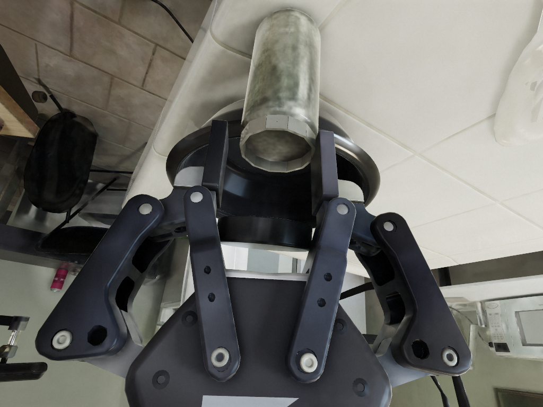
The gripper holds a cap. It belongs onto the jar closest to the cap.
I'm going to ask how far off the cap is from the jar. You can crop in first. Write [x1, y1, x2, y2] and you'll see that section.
[130, 70, 330, 270]
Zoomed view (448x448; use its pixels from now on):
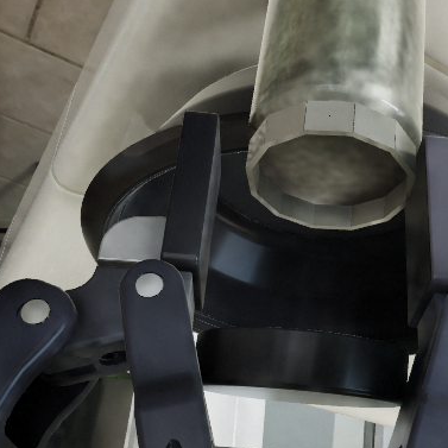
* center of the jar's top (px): [330, 185]
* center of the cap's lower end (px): [303, 345]
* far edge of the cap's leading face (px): [303, 357]
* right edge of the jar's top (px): [414, 193]
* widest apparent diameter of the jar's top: 169 px
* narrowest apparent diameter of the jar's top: 99 px
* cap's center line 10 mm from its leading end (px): [298, 392]
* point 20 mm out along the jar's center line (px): [323, 262]
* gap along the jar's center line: 37.0 mm
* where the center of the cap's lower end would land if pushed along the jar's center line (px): [317, 199]
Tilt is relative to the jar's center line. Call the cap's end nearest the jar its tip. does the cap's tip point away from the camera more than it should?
no
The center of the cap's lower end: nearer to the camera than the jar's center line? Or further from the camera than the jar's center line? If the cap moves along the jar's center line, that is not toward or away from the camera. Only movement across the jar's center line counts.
further
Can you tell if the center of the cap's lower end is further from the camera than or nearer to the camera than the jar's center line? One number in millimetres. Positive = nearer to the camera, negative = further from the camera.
-6.2
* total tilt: 14°
